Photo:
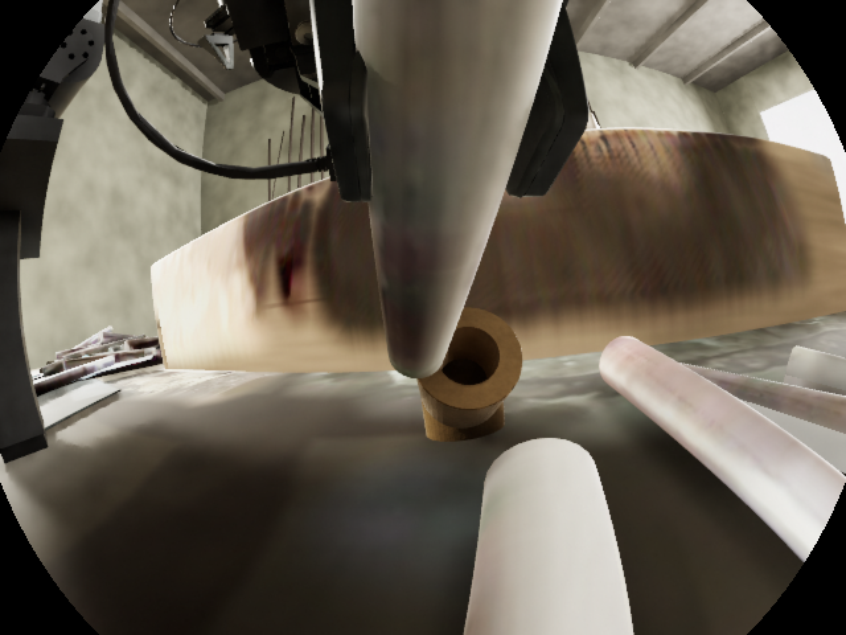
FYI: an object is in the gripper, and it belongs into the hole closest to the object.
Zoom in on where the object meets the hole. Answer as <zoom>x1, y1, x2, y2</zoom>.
<zoom>270, 210, 580, 520</zoom>
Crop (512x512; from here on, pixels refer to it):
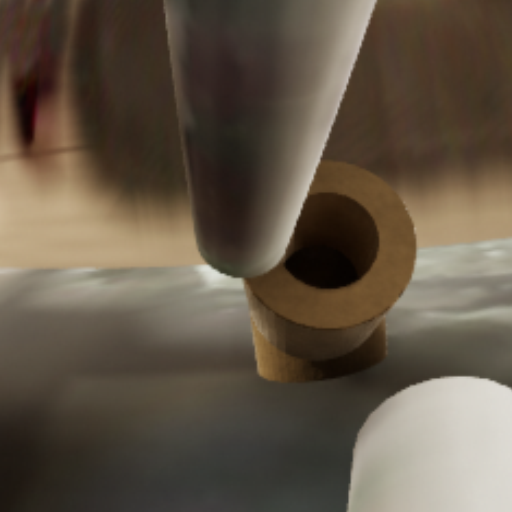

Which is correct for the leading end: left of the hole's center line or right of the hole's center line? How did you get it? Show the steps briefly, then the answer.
Leading end at (241, 237), hole at (328, 239)
Gap along the axis ≈ 9.8 mm
Pushed straight in, it lands at (245, 260)
Its miss has a component of 81.7 px left
Scale that way ≈ 6.18 px/mm
Offset = 81.7 / 6.18 = 13.2 mm
Final answer: left

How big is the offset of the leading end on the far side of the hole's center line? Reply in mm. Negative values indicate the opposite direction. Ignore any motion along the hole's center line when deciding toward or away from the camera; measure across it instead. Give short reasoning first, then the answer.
Leading end at (241, 237), hole at (328, 239)
Gap along the axis ≈ 9.8 mm
Pushed straight in, it lands at (245, 260)
Its miss has a component of 23.5 px toward the camera
Scale that way ≈ 5.79 px/mm
Offset = 23.5 / 5.79 = 4.1 mm
Final answer: -4.1

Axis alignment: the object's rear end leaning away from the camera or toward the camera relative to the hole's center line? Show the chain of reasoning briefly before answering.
If it were straight, the object would be seen about 23° from end-on
It's seen about 26° from end-on
Its rear end leans 26 - 23 = 3° away from the camera, so its leading end points toward the camera
Final answer: away

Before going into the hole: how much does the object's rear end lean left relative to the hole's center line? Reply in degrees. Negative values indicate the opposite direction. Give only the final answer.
-7

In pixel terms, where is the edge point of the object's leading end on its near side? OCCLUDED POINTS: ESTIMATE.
(238, 281)

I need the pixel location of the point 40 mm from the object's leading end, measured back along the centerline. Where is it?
(265, 18)

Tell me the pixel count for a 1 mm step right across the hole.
6.1

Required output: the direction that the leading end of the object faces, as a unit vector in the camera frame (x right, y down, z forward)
[-0.07, 0.53, 0.84]

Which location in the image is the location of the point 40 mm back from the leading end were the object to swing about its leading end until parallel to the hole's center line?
(204, 38)

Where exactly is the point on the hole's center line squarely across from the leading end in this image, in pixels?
(333, 213)
